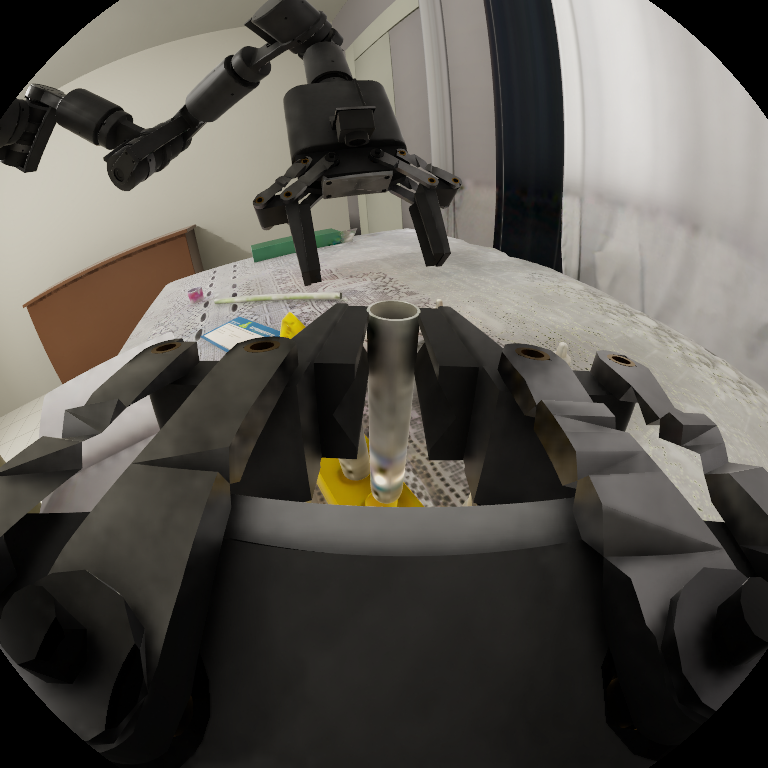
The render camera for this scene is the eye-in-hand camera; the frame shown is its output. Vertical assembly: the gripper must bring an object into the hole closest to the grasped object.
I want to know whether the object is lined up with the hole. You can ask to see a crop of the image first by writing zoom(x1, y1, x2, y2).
zoom(290, 410, 440, 560)
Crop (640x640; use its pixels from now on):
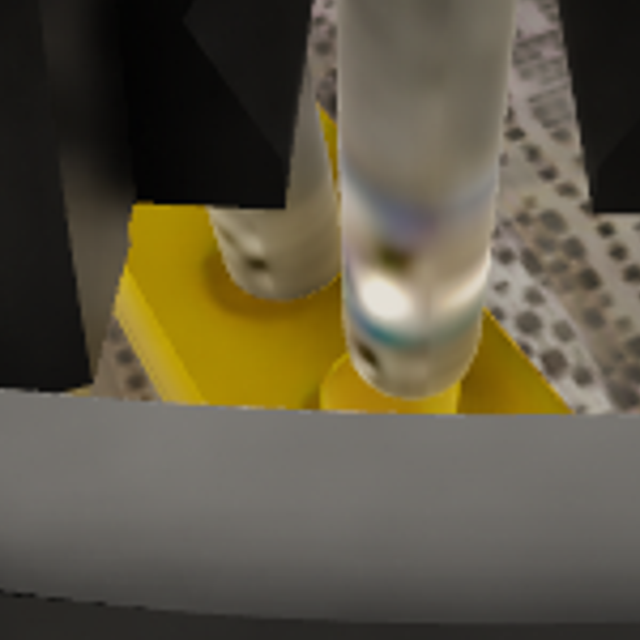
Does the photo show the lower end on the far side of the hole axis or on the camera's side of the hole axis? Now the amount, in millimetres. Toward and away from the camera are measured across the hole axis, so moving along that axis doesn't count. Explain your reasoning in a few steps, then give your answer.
Lower end at (411, 360), hole at (389, 395)
Gap along the axis ≈ 3.7 mm
Pushed straight in, it lands at (412, 377)
Its miss has a component of 14.5 px away from the camera
Scale that way ≈ 6.78 px/mm
Offset = 14.5 / 6.78 = 2.1 mm
Answer: Far side, 2.1 mm
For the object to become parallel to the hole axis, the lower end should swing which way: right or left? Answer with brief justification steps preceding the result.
Lower end at (411, 360)
50 mm back along its center line: (423, 57)
If it were straight, that would be at (378, 59)
The difference has a component of 45.8 px right
At about 10.7 px/mm, that's 45.8 / 10.7 = 4.3 mm
Its back end leans asin(4.3 / 50) = 5° that way, so its lower end points left
Answer: Right
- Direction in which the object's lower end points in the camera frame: [-0.02, 0.81, 0.59]
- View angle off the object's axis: 34°
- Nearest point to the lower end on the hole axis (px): (387, 378)
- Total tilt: 5°
